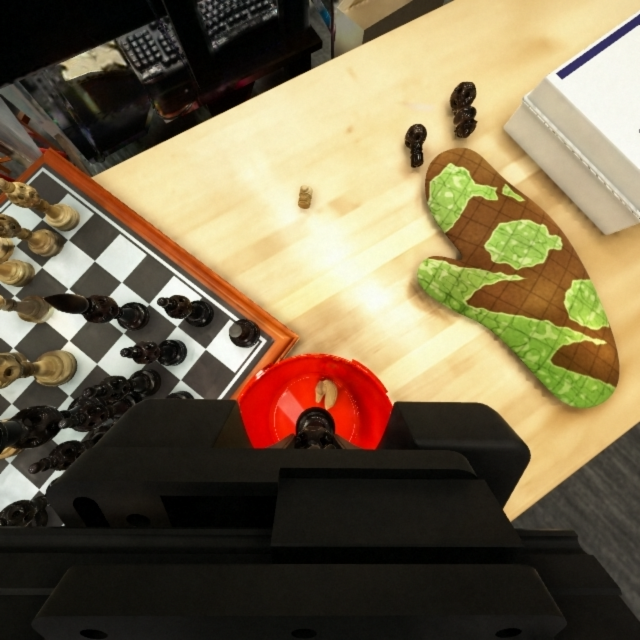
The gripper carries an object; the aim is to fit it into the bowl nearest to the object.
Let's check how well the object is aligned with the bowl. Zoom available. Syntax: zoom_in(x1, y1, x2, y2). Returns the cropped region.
zoom_in(130, 300, 470, 640)
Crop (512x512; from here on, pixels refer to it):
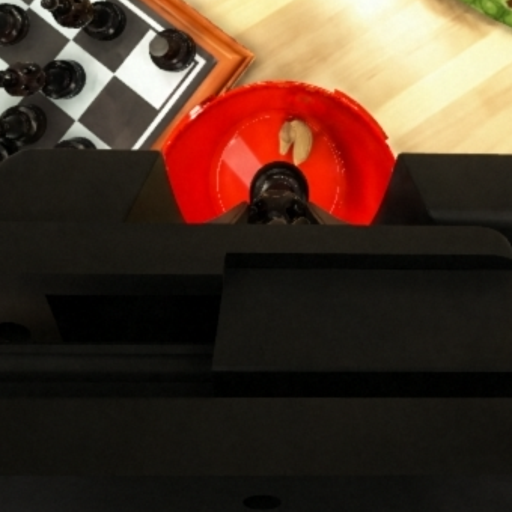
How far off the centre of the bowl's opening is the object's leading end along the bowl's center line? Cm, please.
0.34 cm
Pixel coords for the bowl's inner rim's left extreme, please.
[146, 220]
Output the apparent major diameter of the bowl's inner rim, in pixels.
276
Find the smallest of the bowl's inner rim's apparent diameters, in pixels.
257
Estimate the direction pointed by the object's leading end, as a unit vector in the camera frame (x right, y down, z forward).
[-0.03, 0.16, 0.99]
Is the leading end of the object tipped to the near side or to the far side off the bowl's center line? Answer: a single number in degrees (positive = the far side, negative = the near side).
1
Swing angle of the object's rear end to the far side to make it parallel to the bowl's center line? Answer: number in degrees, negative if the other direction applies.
1
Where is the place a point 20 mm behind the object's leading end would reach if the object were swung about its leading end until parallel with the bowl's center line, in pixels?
[279, 204]
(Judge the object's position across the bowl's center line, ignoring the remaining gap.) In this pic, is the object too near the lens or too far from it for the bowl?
Too near
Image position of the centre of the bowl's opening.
[277, 216]
